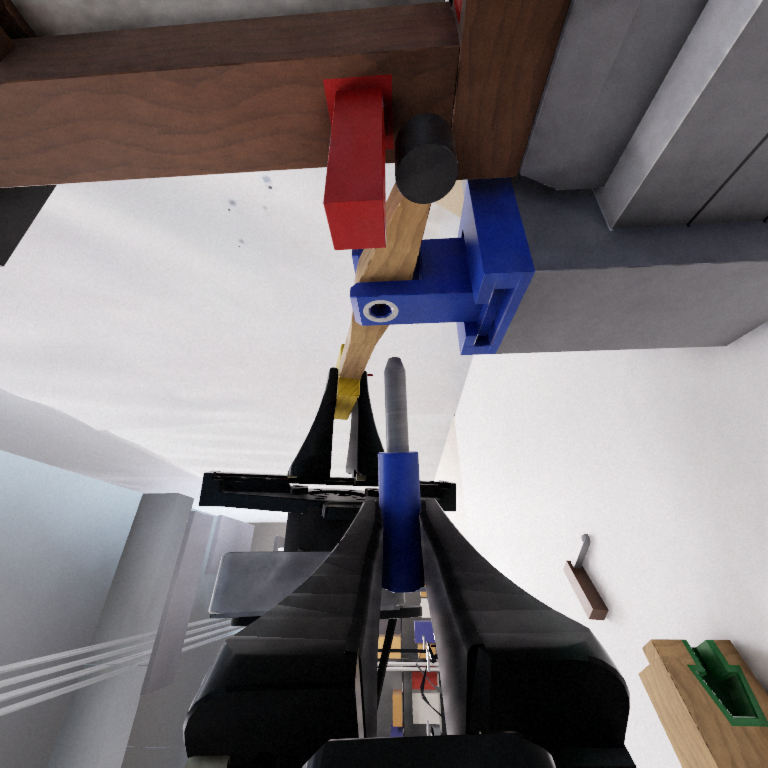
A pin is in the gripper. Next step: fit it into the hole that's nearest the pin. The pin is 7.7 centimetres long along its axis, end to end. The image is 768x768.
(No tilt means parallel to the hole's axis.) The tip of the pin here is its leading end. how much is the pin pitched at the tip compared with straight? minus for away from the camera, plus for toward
+15°

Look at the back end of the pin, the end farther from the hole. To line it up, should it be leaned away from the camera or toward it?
Toward it

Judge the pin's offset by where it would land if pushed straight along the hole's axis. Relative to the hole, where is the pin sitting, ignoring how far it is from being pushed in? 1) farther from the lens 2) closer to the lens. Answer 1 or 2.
2

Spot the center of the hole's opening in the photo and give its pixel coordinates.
(380, 311)

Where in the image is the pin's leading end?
(394, 358)

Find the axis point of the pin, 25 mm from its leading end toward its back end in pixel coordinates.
(396, 425)

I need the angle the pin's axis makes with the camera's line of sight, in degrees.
76 degrees

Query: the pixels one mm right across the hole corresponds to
2.4

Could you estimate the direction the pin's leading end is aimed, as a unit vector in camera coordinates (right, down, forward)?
[-0.03, -0.98, 0.17]

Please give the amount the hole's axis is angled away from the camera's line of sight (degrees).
53 degrees

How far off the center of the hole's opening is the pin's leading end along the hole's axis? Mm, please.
26 mm

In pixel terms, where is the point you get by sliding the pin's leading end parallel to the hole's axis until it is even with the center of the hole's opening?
(392, 301)
